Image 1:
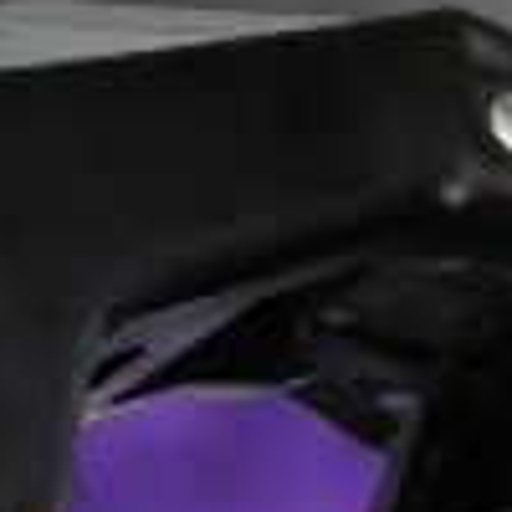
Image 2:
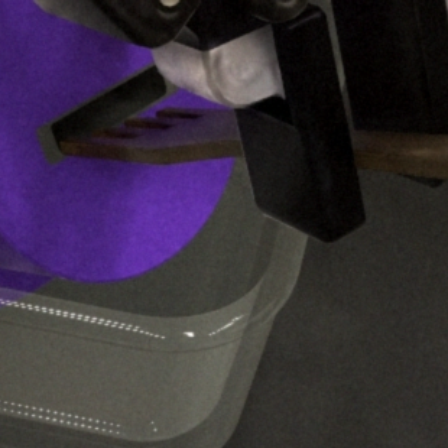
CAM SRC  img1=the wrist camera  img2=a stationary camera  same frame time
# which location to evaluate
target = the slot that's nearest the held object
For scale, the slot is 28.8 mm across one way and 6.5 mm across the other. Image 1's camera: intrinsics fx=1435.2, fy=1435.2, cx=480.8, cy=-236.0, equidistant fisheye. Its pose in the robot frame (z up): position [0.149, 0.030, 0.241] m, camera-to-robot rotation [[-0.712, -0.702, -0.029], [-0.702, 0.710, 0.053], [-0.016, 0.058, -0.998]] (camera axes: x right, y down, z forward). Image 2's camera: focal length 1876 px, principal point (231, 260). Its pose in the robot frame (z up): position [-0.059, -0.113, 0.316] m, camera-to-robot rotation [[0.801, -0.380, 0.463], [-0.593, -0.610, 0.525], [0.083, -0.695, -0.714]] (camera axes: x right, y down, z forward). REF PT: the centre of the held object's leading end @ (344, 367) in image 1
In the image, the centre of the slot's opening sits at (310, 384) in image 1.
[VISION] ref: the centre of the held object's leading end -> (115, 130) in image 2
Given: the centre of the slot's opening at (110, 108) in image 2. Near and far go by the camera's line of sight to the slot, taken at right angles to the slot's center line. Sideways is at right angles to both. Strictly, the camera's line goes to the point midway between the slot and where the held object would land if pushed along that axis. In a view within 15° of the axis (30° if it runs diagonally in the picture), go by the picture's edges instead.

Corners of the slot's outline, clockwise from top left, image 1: (228, 305), (409, 422), (392, 460), (206, 342)
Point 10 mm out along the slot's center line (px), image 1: (341, 357)
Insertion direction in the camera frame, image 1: [-0.49, 0.66, 0.58]
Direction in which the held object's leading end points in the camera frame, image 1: [-0.59, 0.50, 0.64]
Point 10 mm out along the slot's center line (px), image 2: (141, 110)
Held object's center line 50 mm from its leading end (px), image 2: (242, 140)
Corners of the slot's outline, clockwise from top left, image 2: (49, 125), (158, 62), (168, 92), (61, 156)
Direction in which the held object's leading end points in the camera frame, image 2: [-0.49, -0.09, 0.87]
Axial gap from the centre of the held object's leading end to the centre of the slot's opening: 2.7 mm
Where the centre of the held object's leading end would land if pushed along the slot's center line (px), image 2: (107, 130)
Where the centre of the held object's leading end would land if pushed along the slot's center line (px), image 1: (335, 374)

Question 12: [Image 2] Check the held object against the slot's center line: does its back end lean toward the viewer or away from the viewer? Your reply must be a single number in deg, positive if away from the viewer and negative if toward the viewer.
-11.1

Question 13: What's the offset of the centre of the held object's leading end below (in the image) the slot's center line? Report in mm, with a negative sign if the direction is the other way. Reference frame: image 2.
4.2

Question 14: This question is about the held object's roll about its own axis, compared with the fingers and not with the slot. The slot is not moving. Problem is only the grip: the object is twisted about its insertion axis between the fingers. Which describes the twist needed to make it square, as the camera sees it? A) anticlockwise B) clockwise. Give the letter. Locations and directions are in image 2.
A

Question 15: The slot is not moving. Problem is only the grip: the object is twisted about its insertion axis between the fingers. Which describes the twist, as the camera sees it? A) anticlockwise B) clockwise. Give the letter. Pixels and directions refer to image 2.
B

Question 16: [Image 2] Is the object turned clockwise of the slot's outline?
Yes.

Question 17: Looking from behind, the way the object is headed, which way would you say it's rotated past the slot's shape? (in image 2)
Clockwise.

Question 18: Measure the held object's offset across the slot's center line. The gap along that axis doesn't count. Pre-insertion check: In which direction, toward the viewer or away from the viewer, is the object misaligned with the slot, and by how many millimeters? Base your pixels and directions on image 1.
Away from the viewer, 4.1 mm

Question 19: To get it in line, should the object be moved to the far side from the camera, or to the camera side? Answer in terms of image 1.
To the camera side, 4.1 mm.
